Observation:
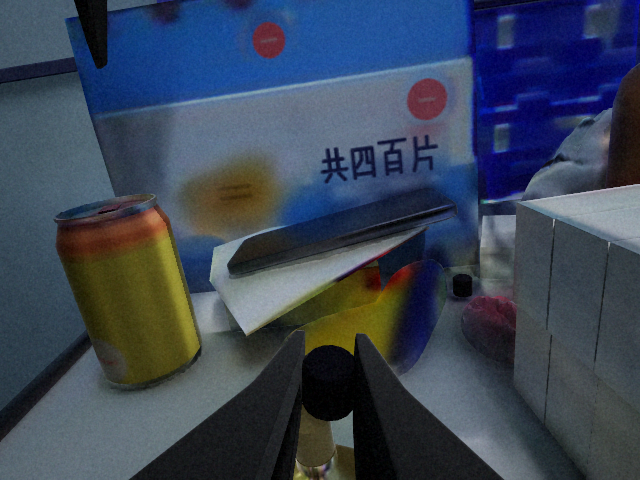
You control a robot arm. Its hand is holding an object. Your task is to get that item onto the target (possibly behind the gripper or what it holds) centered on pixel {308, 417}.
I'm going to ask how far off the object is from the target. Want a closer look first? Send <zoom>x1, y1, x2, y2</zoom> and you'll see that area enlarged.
<zoom>260, 350, 390, 480</zoom>
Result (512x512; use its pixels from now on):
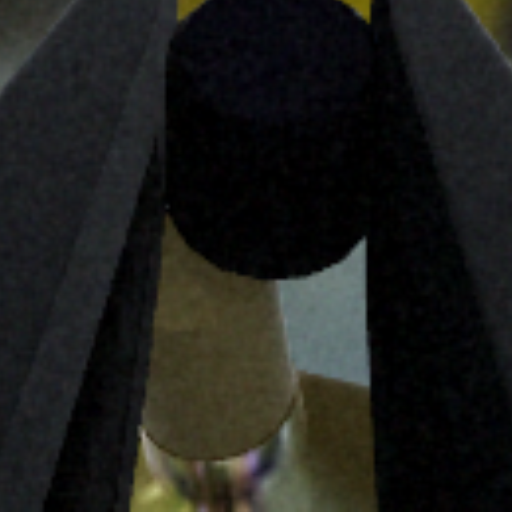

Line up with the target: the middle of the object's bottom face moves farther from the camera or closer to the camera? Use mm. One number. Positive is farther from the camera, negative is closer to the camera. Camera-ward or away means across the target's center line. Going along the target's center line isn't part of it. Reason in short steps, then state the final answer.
Bottom at [270, 195], target at [192, 264]
Gap along the axis ≈ 2.6 mm
Pushed straight on, it lands at [275, 224]
Its miss has a component of 23.1 px farther from the camera
Scale that way ≈ 10.19 px/mm
Offset = 23.1 / 10.19 = 2.3 mm
Final answer: -2.3

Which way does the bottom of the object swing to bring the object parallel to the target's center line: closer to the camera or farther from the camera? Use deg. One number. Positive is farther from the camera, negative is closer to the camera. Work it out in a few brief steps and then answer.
Bottom at [270, 195]
10 mm back along its center line: [275, 90]
If it were straight, that would be at [251, 78]
The difference has a component of 14.4 px closer to the camera
At about 9.18 px/mm, that's 14.4 / 9.18 = 1.6 mm
Its tail end leans asin(1.6 / 10) = 9° that way, so its bottom points farther from the camera
Final answer: -9

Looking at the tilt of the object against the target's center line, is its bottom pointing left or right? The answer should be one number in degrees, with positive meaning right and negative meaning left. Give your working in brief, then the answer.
Bottom at [270, 195]
10 mm back along its center line: [275, 90]
If it were straight, that would be at [251, 78]
The difference has a component of 20.9 px right
At about 14.52 px/mm, that's 20.9 / 14.52 = 1.4 mm
Its tail end leans asin(1.4 / 10) = 8° that way, so its bottom points left
Final answer: -8

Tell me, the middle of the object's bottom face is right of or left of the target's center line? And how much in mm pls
6.2 mm right

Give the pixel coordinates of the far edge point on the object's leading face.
[256, 114]

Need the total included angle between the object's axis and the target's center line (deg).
12
